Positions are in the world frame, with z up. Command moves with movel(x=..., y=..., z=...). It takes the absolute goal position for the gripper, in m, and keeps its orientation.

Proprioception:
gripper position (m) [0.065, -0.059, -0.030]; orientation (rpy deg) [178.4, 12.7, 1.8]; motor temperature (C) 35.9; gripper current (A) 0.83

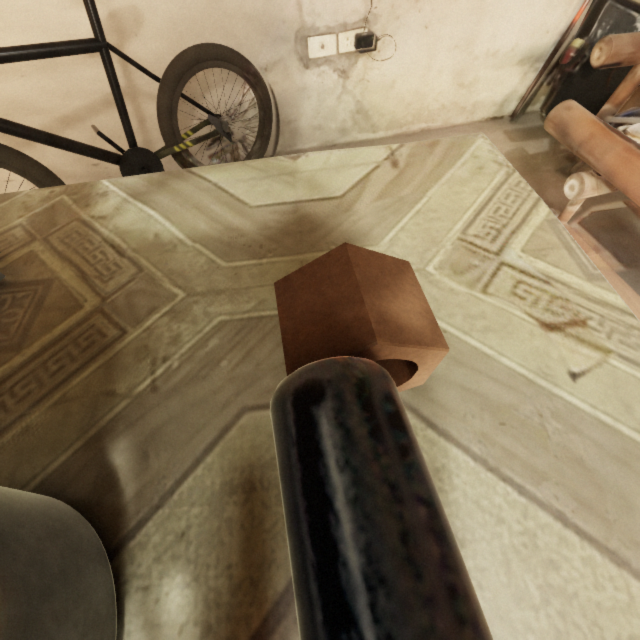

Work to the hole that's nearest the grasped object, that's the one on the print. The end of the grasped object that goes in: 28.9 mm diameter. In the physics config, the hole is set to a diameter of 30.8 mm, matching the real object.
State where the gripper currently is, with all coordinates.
[0.065, -0.059, -0.030]
